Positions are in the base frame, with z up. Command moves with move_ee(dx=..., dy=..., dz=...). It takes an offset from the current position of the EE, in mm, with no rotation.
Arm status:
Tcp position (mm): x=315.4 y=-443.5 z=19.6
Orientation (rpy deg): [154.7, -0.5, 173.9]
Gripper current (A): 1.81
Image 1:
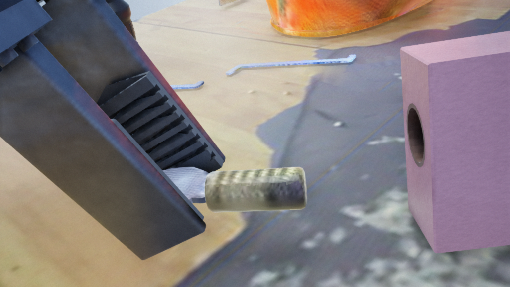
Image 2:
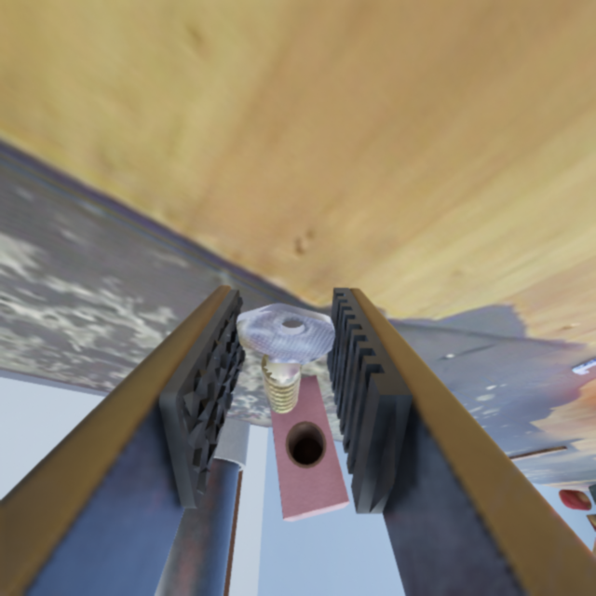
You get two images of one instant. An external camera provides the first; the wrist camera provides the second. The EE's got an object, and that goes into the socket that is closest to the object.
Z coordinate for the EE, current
19.6 mm
